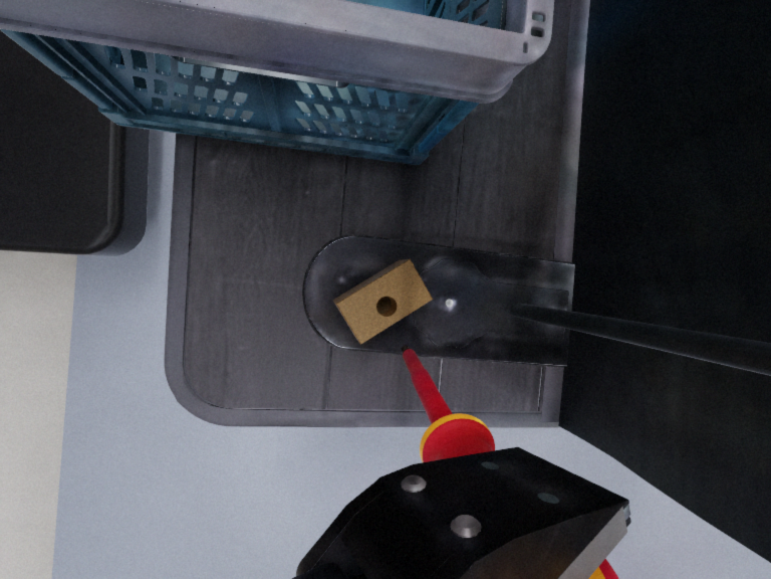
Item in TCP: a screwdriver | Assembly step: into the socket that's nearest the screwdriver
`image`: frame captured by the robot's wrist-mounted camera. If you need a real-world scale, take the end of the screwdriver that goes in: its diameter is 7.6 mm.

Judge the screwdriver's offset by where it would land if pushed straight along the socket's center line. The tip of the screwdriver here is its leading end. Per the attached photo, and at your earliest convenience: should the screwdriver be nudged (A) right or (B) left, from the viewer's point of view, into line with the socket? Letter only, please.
B
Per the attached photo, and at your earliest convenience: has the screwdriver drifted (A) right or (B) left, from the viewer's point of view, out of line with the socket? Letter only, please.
A
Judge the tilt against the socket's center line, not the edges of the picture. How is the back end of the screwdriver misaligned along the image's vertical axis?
Tilted down
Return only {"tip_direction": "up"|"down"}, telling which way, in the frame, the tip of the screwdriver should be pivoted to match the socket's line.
{"tip_direction": "down"}
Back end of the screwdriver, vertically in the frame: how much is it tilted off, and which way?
8°, down
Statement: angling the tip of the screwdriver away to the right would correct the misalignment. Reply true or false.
false
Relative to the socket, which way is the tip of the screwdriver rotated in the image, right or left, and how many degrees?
Right, 4 degrees
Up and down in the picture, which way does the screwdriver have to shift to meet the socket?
Up
